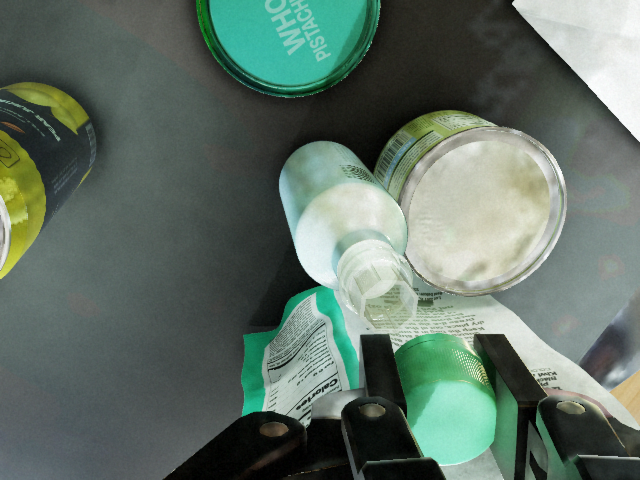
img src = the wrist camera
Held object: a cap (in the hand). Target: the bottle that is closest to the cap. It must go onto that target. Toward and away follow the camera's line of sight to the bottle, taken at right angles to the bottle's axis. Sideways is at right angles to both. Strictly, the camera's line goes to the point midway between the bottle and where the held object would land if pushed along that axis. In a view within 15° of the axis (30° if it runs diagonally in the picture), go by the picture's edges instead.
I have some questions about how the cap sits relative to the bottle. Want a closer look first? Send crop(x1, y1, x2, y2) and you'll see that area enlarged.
crop(260, 160, 570, 470)
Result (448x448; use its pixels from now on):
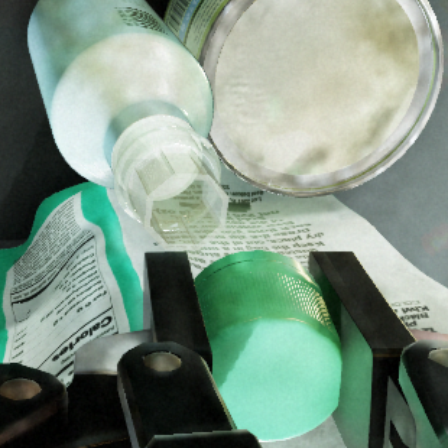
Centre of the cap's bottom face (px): x=252, y=311
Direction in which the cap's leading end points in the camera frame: [0.01, -0.37, 0.93]
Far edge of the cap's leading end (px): x=280, y=363
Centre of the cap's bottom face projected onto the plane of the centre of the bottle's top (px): x=185, y=193

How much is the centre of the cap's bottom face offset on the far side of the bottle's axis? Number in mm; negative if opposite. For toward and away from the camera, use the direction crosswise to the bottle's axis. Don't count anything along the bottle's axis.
-4.4

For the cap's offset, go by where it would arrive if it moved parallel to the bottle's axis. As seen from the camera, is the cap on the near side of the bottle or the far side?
near
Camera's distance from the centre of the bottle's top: 21.6 cm
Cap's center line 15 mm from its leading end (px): x=266, y=363
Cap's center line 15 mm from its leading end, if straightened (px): x=279, y=360
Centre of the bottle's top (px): x=186, y=212

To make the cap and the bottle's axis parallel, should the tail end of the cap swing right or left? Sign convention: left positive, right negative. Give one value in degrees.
-8

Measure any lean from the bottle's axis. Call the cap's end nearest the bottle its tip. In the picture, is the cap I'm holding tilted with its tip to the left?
No
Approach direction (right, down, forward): [-0.13, -0.33, 0.93]
